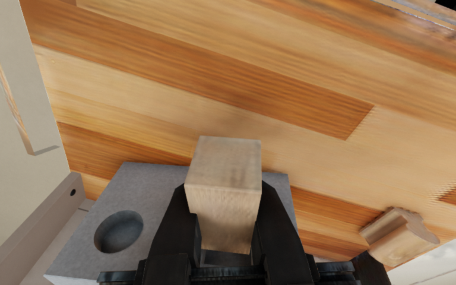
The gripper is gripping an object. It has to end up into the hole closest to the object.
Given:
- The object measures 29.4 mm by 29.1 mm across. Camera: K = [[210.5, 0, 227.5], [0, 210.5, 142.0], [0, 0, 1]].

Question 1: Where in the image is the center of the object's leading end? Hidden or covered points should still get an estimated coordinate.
(226, 226)

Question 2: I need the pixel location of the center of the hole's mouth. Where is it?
(229, 240)

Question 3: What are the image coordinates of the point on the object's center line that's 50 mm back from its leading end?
(226, 176)

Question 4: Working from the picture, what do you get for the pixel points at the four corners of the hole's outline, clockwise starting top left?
(209, 217), (252, 221), (252, 269), (201, 263)

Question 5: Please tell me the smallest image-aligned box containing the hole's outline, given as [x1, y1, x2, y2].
[201, 217, 252, 269]

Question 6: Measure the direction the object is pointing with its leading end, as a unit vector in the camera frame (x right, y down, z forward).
[-0.01, 0.73, 0.68]

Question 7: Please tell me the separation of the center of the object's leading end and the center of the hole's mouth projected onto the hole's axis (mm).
12.5 mm

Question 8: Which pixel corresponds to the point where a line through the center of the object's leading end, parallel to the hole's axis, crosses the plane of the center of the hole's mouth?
(226, 237)

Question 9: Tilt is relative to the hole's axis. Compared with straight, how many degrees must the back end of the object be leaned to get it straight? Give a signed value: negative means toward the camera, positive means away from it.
+5°

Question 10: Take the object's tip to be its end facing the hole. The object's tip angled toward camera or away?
away

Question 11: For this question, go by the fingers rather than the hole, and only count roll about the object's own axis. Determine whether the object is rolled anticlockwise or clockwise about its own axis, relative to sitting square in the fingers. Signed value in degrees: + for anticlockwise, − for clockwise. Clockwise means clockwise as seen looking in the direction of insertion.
-9

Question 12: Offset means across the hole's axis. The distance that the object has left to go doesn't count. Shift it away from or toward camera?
Toward

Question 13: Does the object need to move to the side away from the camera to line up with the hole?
No
